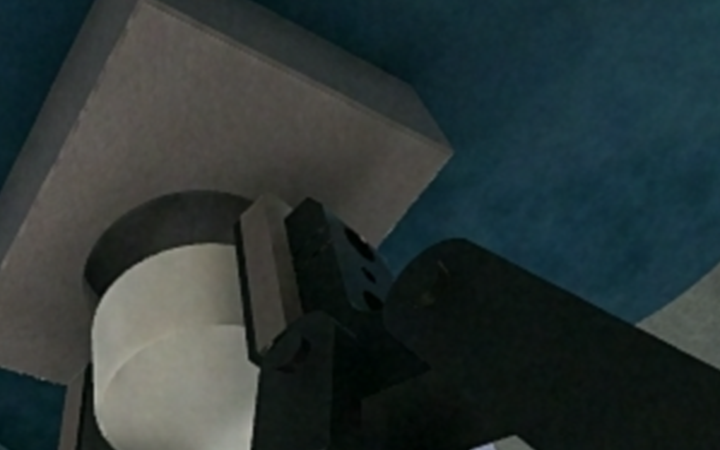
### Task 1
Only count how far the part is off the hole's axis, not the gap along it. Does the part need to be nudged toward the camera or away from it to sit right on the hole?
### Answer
Away from it
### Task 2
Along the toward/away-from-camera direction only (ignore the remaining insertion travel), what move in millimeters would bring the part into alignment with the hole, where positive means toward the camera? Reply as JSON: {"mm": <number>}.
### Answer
{"mm": -2}
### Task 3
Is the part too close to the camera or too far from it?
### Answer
Too close
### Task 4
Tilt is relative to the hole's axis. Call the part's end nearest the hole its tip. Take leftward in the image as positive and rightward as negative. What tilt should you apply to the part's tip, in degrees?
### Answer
3°
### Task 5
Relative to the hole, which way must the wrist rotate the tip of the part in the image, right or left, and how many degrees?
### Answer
Left, 3 degrees
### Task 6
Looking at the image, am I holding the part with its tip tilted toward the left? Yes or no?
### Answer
No
